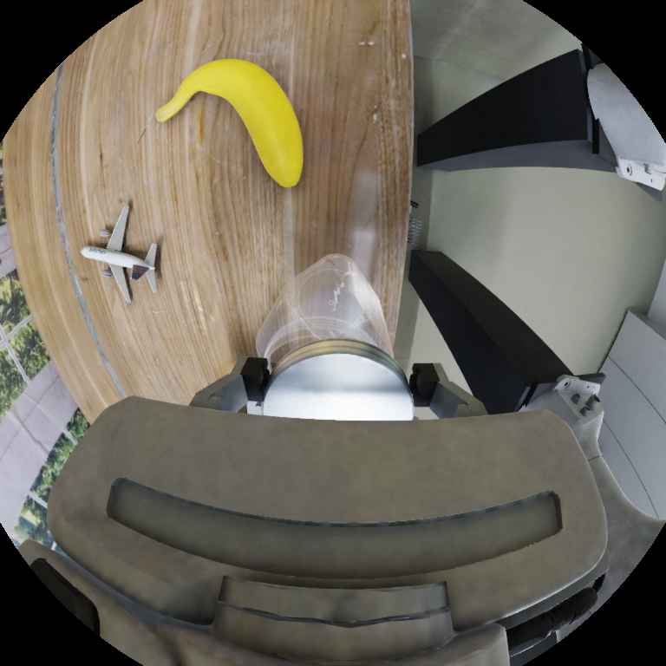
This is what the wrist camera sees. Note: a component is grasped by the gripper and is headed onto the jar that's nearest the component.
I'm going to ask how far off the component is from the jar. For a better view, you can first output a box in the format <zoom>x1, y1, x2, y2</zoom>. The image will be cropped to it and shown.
<zoom>200, 260, 480, 540</zoom>
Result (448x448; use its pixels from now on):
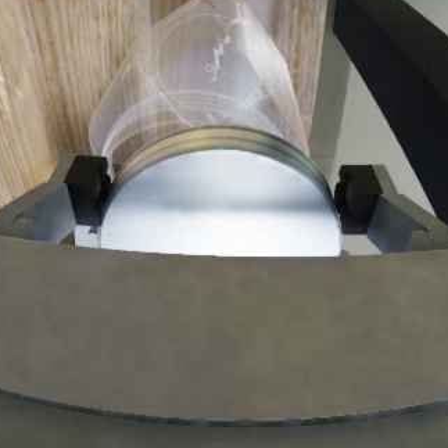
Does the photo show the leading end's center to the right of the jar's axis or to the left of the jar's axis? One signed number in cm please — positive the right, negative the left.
1.11
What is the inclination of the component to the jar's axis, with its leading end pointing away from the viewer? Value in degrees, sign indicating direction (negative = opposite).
10
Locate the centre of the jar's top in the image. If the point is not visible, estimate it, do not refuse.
(191, 204)
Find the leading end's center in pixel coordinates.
(219, 231)
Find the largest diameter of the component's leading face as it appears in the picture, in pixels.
230 px
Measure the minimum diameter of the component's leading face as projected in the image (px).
186 px
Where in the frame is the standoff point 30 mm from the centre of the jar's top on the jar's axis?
(184, 265)
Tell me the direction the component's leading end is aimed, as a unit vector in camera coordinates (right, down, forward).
[0.02, -0.36, 0.93]
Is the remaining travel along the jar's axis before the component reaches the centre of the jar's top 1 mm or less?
No
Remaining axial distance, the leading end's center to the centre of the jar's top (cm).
1.32 cm
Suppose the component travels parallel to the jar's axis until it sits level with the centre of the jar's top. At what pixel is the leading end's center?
(220, 206)
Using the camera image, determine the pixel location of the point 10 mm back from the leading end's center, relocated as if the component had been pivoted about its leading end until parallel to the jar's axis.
(218, 251)
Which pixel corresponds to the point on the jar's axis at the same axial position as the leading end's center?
(188, 229)
